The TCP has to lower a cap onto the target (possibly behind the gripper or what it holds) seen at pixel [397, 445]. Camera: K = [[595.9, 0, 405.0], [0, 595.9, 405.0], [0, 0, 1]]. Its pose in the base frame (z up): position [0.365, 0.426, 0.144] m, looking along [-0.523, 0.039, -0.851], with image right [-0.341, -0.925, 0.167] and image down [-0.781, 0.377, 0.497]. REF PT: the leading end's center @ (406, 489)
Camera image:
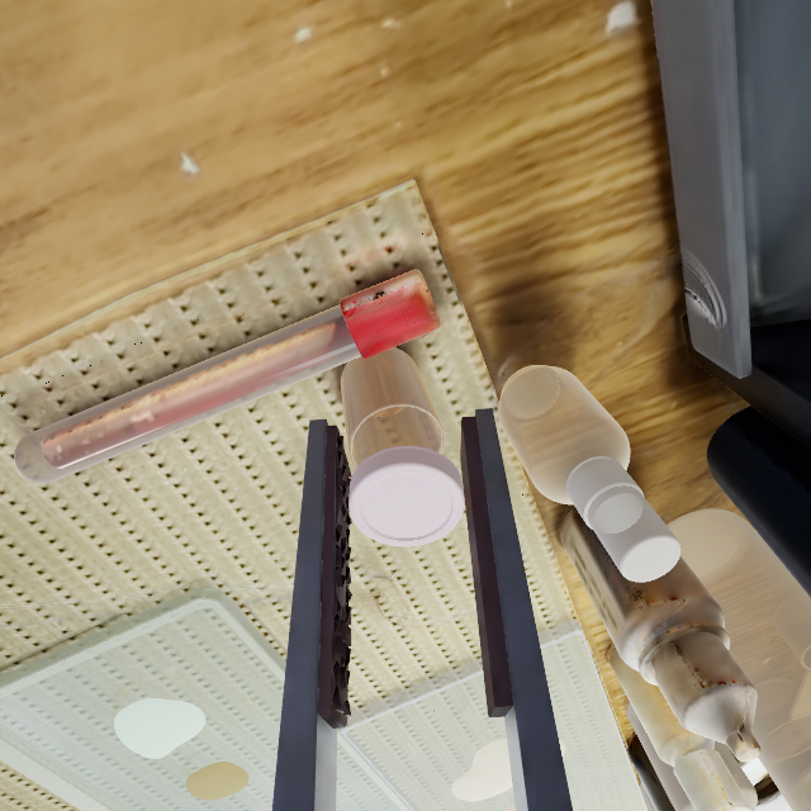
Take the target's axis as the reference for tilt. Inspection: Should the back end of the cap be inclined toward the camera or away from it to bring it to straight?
The back end should be inclined 2.9° toward the camera.
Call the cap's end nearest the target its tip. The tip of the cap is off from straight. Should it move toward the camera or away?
away
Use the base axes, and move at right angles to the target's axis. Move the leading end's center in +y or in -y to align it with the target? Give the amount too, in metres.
-y, 0.0012 m
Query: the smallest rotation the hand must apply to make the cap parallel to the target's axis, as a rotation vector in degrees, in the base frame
[10, 1, 0]
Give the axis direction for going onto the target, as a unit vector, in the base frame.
[0.00, 0.00, -1.00]
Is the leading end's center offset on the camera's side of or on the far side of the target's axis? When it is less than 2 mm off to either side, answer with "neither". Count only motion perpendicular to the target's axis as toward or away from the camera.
Far side
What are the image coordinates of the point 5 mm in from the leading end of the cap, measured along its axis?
(406, 506)
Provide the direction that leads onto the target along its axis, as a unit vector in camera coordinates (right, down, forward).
[-0.17, -0.50, 0.85]
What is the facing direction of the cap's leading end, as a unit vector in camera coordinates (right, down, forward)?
[-0.01, -0.58, 0.82]
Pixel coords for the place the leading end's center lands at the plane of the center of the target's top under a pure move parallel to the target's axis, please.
(398, 460)
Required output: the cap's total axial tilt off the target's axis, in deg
10.1°
